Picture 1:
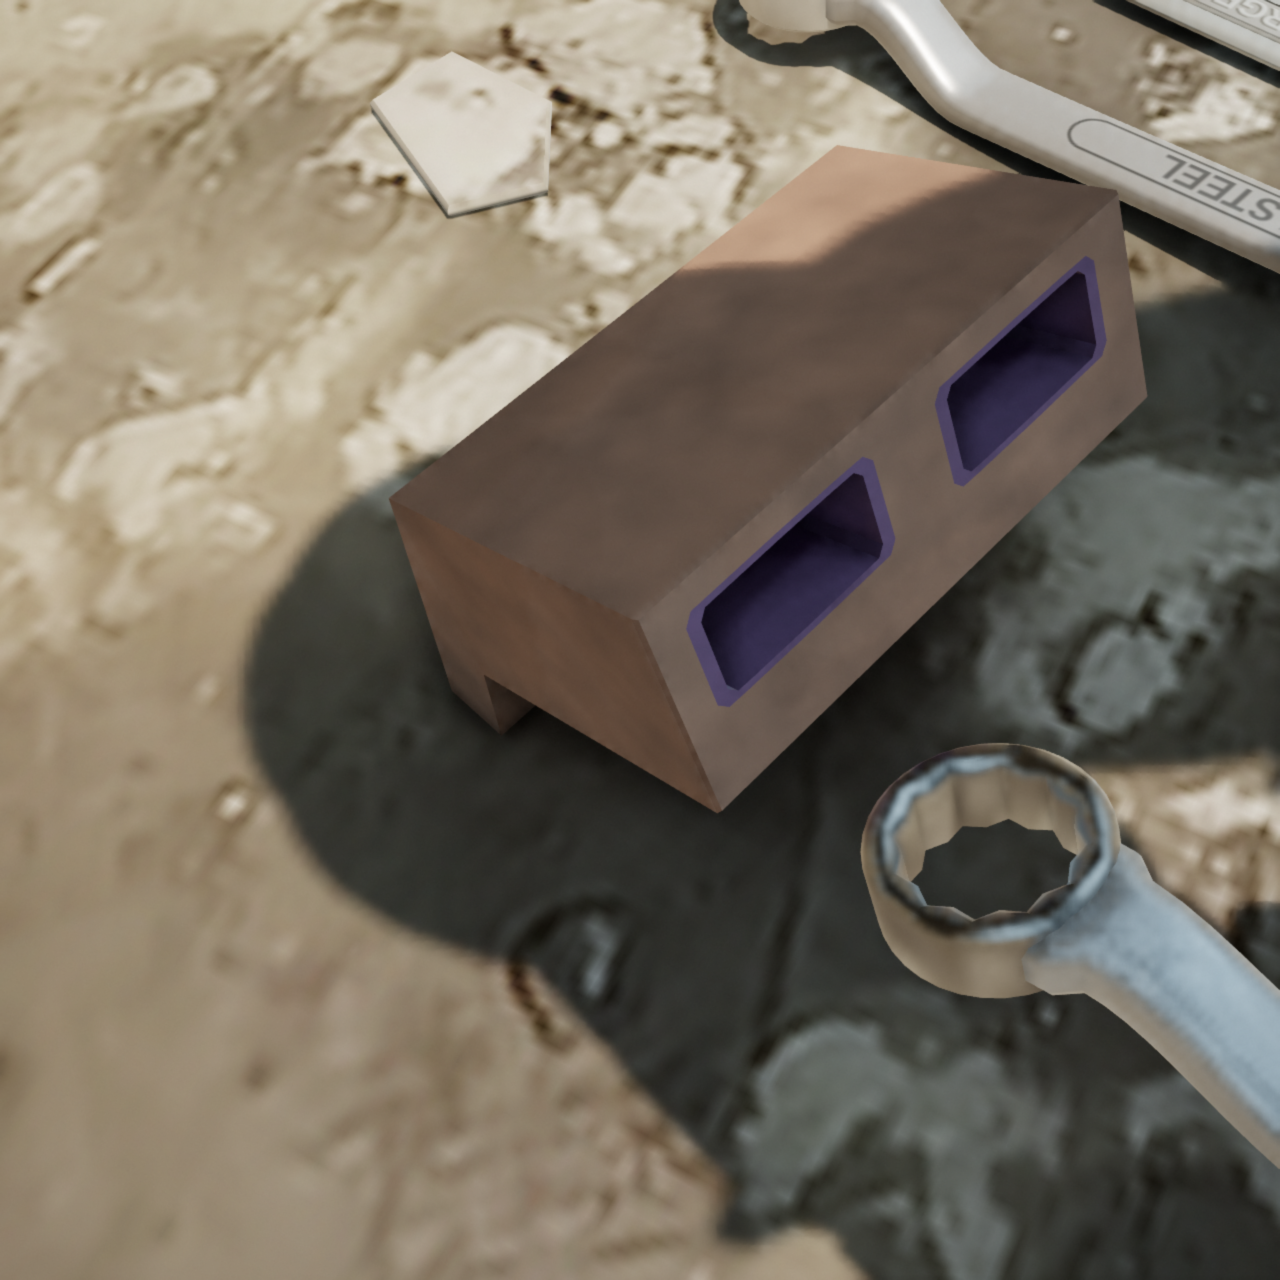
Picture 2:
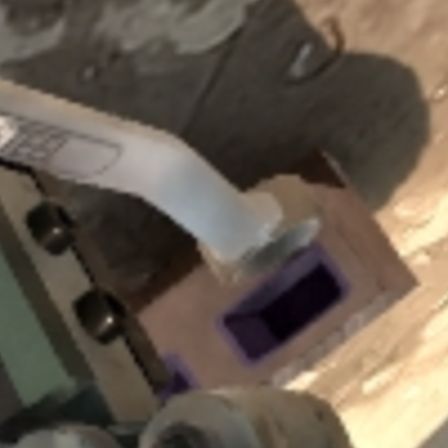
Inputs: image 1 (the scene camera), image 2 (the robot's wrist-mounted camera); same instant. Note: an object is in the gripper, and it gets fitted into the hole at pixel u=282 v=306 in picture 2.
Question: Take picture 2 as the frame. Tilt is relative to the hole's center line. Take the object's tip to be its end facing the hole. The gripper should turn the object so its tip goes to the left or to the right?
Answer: So the tip goes to the left.

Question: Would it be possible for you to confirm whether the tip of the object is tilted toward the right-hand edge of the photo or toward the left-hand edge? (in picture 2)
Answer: It is tilted toward the right-hand edge.

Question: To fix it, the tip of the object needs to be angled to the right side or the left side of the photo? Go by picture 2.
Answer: It needs to be angled to the left side.

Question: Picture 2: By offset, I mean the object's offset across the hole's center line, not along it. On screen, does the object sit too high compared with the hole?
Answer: Yes

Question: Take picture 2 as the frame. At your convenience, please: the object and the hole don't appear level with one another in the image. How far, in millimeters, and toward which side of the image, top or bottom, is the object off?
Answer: Toward the top, 17 mm

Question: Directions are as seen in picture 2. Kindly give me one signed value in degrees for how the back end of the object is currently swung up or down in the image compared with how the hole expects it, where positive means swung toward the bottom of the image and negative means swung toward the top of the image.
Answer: -3°

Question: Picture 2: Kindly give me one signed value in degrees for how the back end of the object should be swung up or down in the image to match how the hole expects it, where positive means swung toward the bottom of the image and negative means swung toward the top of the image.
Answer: +3°

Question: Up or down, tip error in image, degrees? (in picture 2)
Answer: Down 3°

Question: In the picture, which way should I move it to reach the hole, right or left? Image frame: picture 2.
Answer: left

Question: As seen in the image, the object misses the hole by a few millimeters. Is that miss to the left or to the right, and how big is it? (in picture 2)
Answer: To the right, 7 mm

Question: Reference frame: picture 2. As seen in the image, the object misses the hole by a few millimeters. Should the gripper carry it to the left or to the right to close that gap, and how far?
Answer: To the left, 7 mm
